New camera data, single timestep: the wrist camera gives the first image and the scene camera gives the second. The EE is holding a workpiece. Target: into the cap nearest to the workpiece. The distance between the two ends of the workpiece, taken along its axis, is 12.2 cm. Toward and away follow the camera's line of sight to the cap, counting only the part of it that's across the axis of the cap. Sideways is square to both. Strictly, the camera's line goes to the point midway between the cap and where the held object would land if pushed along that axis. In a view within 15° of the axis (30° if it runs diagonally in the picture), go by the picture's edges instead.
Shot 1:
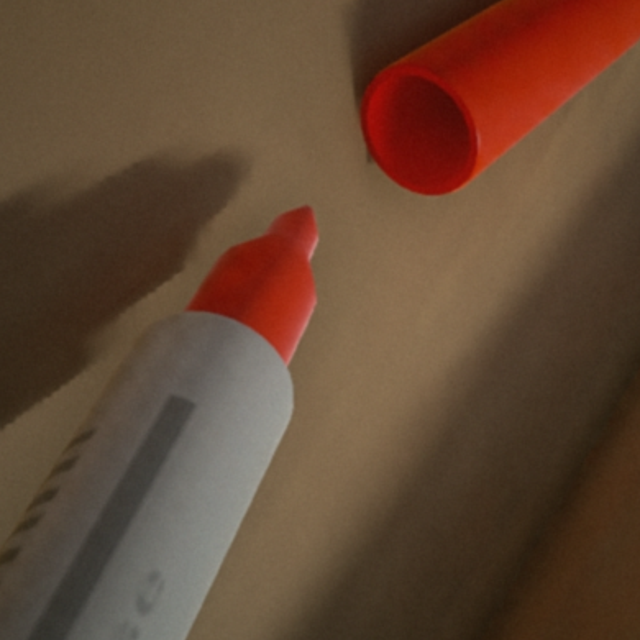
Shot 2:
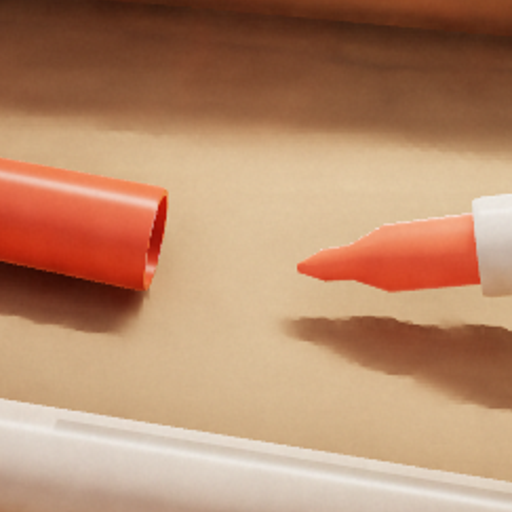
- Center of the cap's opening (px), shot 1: (418, 132)
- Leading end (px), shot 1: (307, 210)
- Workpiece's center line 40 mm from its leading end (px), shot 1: (89, 602)
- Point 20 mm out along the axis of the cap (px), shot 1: (278, 229)
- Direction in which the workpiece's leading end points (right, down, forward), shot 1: [0.20, -0.60, 0.77]
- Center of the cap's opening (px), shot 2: (156, 239)
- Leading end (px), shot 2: (297, 268)
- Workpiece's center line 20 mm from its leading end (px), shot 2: (477, 248)
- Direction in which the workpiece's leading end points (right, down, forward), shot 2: [-0.99, 0.11, 0.05]
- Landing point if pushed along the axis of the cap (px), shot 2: (156, 240)
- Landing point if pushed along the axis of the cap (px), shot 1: (415, 134)

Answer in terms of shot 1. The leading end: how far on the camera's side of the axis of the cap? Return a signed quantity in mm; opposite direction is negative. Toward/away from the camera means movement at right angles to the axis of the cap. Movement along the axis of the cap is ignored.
-0.4

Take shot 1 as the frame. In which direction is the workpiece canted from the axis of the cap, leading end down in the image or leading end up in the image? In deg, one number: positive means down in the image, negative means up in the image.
-15.4

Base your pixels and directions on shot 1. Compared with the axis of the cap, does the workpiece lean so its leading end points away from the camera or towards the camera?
Away

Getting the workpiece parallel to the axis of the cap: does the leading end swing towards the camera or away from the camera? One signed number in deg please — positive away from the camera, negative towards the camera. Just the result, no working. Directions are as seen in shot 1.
-8.6

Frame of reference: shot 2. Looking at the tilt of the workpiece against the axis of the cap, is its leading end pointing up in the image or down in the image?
Down

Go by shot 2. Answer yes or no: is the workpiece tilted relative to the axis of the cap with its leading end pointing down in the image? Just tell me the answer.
Yes
